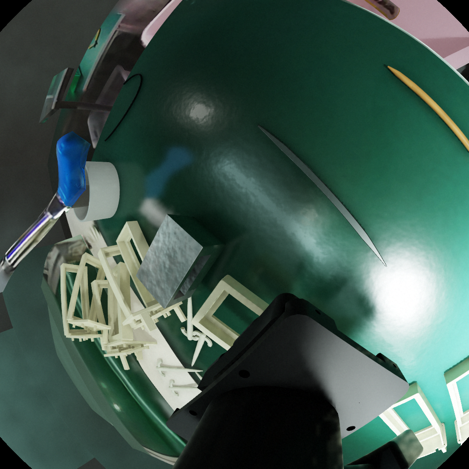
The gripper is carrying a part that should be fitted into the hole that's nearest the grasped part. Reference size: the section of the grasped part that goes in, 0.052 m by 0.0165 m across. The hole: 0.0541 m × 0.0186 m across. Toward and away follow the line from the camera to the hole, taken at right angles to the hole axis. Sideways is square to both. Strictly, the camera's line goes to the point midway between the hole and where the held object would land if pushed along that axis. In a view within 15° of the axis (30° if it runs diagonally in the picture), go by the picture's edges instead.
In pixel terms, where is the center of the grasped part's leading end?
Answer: [208, 298]
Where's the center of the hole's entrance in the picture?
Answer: [191, 278]
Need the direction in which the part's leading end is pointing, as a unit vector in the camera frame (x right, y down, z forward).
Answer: [-0.79, -0.58, 0.17]
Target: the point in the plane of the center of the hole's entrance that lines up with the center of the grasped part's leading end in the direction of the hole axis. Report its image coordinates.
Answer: [186, 278]
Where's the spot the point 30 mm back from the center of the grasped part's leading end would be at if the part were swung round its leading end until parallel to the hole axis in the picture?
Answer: [234, 322]
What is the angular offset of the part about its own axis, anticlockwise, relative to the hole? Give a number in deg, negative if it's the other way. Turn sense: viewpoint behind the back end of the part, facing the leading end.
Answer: -1
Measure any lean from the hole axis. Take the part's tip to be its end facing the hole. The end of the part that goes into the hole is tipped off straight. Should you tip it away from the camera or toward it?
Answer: away
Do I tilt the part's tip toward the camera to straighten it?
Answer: No.
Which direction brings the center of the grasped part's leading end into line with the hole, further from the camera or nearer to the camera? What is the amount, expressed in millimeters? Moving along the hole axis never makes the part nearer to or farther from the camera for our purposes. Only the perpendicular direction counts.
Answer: Hard to tell from this view: probably between 6.0 mm further and 19.0 mm further. A closer look or another angle would help.
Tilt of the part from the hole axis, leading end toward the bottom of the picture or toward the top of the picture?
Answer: down
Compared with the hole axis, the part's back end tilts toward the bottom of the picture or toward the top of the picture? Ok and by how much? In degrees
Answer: up, 5°
